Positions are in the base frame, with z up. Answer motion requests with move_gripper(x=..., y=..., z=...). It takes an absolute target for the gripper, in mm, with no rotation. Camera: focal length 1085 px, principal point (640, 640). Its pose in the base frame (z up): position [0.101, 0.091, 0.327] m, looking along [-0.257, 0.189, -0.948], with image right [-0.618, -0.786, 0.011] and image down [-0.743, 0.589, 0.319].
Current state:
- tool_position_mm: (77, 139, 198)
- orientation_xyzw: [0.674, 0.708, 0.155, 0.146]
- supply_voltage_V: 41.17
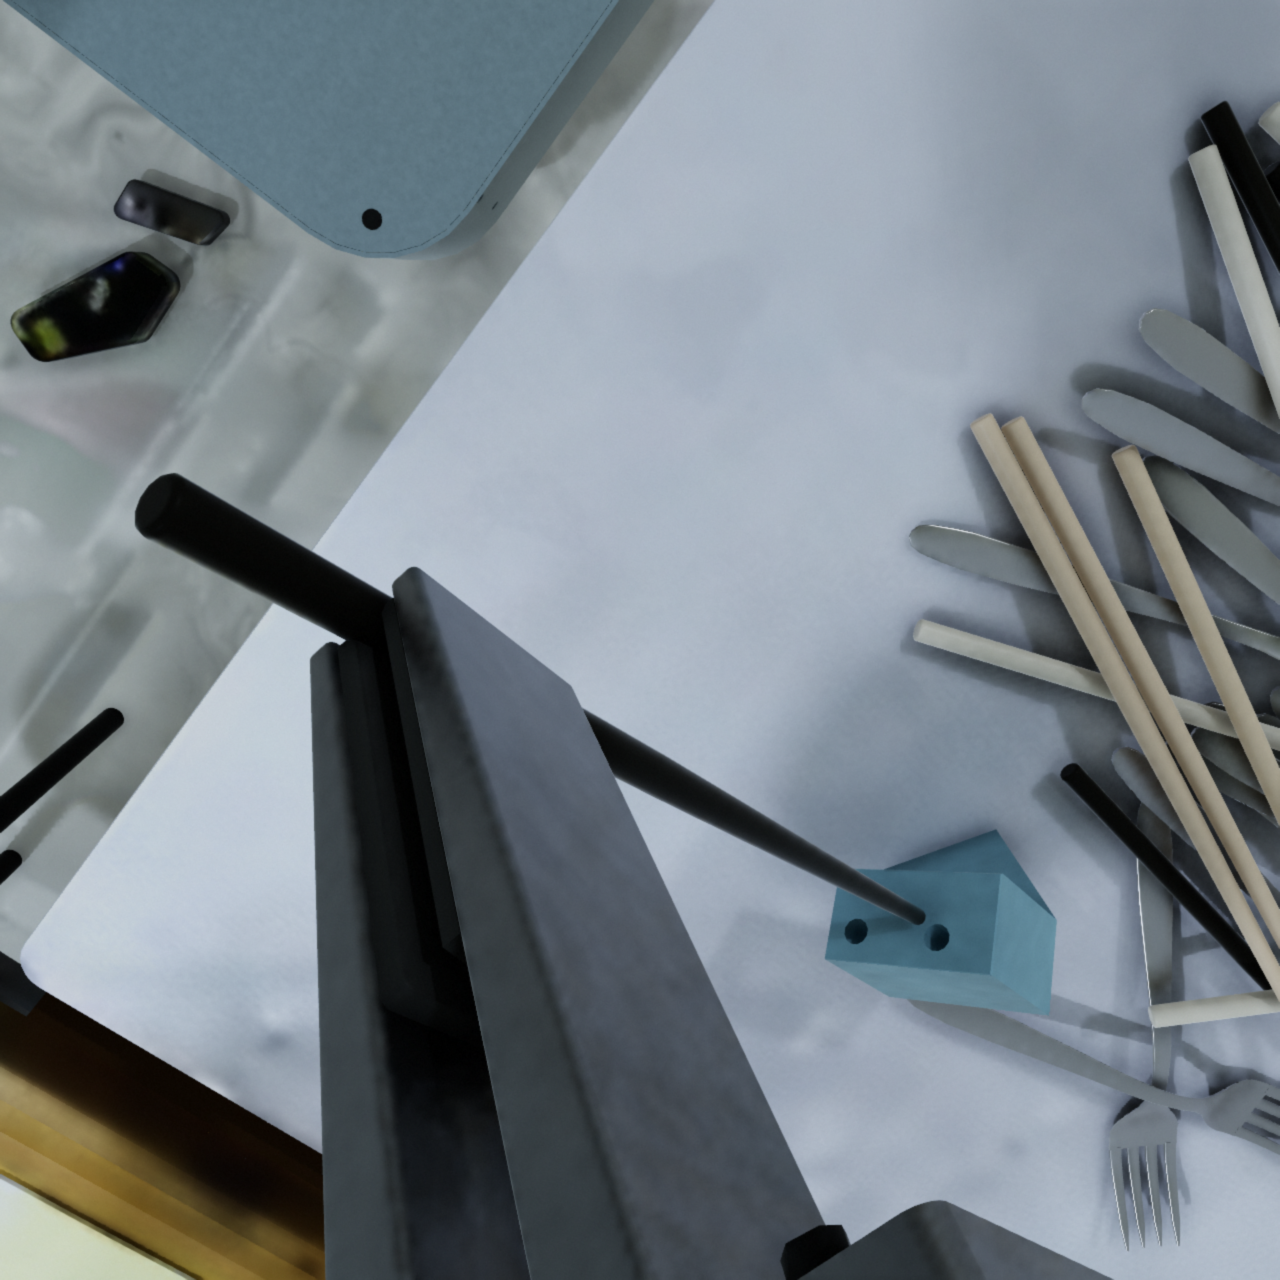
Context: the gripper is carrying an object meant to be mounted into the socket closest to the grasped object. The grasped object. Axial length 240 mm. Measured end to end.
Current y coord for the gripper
139 mm
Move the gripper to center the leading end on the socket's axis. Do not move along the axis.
move_gripper(x=74, y=138, z=203)
